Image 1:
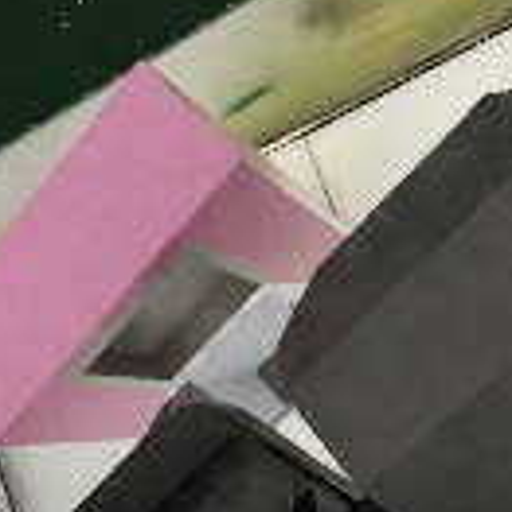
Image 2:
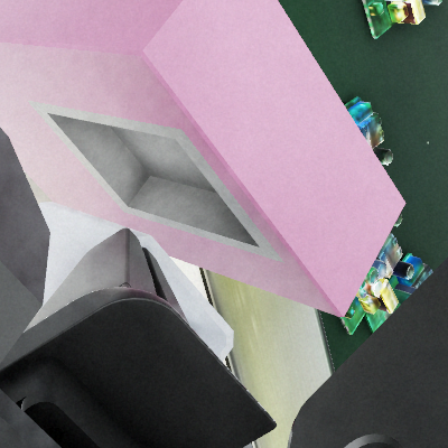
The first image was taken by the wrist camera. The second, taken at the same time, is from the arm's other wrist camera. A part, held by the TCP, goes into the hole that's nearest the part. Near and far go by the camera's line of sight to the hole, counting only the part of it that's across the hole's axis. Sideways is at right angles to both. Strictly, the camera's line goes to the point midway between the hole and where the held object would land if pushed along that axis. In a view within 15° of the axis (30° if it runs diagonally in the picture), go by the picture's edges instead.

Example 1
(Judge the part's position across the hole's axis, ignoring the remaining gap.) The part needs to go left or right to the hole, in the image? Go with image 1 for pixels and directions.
Left
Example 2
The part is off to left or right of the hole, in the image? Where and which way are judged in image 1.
Right
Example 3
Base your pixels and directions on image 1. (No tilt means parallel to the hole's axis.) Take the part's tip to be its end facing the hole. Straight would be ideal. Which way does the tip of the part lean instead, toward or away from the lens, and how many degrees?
Toward the lens, 4.1°
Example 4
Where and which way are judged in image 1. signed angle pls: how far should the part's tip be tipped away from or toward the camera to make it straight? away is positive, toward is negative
+4.1°
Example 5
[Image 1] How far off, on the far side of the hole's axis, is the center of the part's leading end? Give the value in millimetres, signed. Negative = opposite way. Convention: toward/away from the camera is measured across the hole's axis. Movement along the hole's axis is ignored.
-0.7
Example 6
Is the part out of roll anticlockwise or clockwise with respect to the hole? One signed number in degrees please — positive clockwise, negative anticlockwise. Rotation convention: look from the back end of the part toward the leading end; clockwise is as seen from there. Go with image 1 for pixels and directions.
-7.5
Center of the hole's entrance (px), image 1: (178, 326)
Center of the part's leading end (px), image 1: (258, 329)
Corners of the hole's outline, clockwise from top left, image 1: (187, 255), (262, 285), (171, 381), (81, 374)
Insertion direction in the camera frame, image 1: [-0.61, -0.74, 0.28]
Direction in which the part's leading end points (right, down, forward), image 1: [-0.61, -0.76, 0.21]
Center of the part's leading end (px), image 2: (136, 261)
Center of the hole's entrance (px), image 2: (148, 177)
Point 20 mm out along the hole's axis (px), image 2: (97, 246)
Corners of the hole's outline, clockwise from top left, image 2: (46, 112), (175, 138), (260, 247), (127, 206)
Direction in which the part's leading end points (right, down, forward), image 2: [0.61, -0.65, 0.45]
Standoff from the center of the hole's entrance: 14.8 mm
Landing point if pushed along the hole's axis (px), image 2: (171, 211)
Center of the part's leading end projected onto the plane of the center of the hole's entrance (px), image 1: (219, 287)
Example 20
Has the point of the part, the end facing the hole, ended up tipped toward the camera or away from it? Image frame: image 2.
Toward the camera
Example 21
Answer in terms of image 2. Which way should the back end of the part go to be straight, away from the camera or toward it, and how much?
Toward the camera, 1.6 degrees.
